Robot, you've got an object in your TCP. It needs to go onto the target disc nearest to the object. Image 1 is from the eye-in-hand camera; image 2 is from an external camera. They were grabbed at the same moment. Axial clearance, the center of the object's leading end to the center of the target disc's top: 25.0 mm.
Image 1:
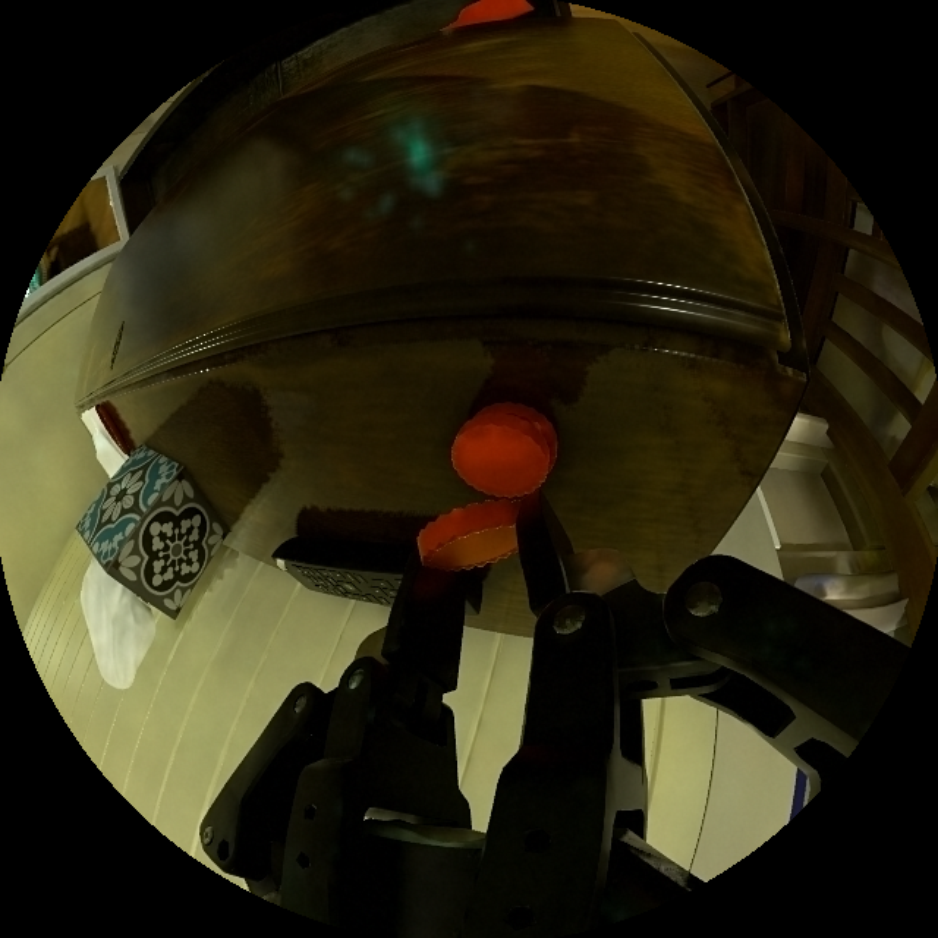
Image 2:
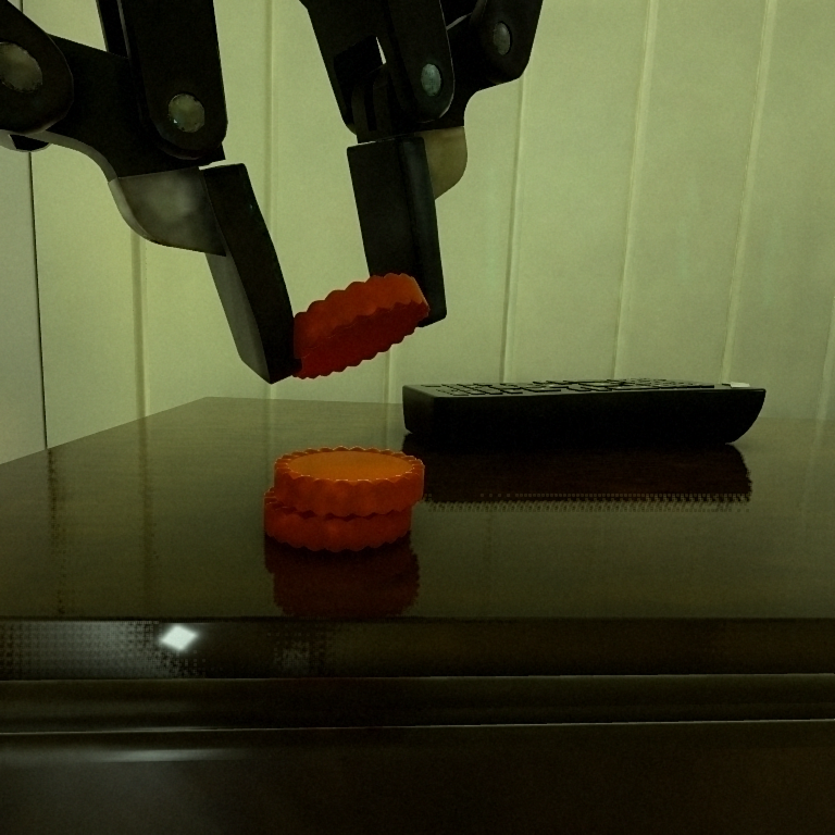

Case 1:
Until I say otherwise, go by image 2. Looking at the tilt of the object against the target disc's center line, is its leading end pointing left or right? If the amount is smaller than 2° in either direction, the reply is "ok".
Right
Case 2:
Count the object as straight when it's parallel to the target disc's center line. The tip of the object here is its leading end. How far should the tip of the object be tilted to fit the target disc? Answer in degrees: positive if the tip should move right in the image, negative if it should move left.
-27°
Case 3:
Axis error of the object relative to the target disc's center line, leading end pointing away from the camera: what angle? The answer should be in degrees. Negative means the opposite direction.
-18
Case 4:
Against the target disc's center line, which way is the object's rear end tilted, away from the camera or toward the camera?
Away
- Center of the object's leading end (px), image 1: (474, 528)
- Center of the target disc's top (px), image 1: (498, 465)
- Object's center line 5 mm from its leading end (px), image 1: (479, 544)
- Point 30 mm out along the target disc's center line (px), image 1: (475, 543)
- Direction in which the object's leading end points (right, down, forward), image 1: [-0.26, -0.81, 0.52]
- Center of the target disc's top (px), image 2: (350, 461)
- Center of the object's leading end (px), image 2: (362, 344)
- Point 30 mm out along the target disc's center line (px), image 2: (354, 319)
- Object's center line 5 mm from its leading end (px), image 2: (352, 323)
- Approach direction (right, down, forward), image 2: [-0.05, 0.99, 0.15]
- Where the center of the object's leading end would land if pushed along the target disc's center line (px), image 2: (358, 461)
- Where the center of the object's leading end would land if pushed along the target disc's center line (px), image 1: (493, 465)
